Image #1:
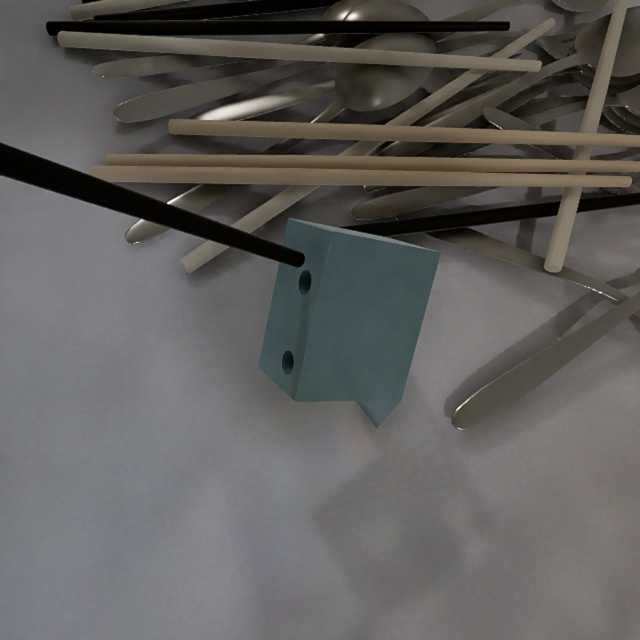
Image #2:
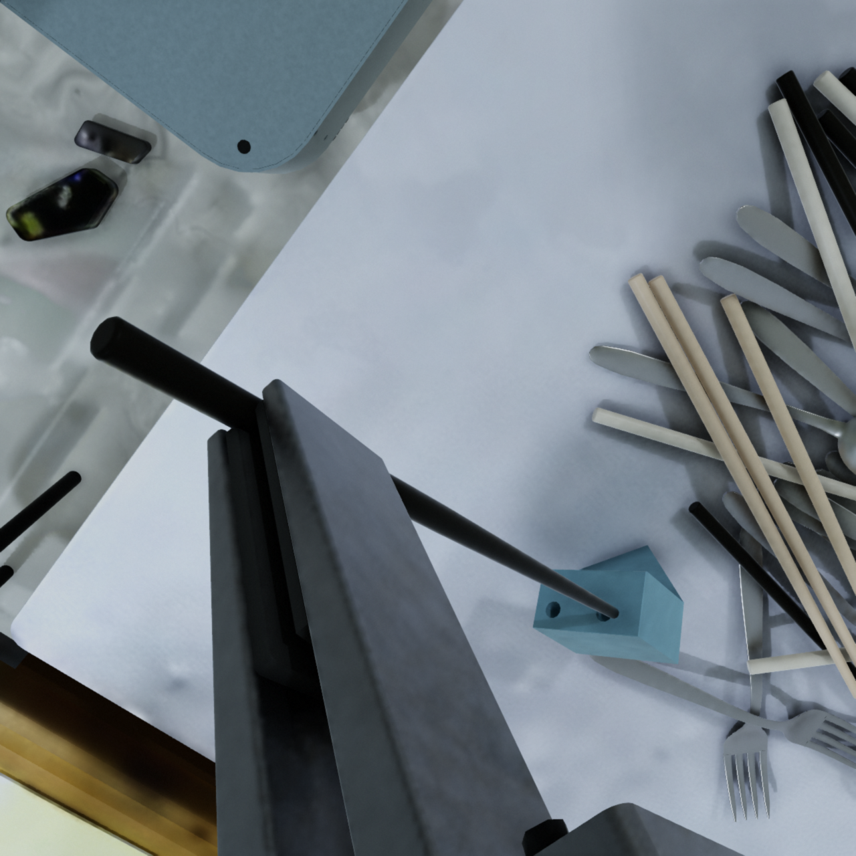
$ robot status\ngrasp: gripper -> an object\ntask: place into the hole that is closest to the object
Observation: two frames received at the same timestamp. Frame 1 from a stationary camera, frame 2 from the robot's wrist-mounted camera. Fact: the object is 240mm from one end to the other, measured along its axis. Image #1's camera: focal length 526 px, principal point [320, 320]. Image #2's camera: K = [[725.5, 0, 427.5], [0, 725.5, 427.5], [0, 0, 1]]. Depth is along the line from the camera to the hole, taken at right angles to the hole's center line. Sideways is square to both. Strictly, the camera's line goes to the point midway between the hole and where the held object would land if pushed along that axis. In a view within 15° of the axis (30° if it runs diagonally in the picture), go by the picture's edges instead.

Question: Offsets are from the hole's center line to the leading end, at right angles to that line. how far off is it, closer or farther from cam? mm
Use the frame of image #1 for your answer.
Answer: closer, 2 mm
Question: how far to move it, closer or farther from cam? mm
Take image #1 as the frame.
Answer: farther, 2 mm
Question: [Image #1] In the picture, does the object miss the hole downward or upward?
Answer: It misses upward in the picture.
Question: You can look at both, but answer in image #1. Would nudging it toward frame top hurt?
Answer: Yes
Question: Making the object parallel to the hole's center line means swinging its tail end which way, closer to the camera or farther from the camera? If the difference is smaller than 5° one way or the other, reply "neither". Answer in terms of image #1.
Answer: Farther
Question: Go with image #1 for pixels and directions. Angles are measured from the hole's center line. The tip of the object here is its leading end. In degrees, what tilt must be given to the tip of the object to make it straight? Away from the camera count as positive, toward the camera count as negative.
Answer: -9°
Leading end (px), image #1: [301, 260]
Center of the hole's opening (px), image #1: [304, 282]
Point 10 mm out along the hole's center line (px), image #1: [273, 278]
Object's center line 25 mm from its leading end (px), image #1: [225, 234]
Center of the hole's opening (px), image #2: [604, 612]
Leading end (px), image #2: [614, 613]
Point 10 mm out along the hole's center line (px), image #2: [592, 605]
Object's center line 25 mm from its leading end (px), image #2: [593, 602]
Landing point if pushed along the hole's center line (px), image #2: [617, 615]
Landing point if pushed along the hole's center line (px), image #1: [310, 261]
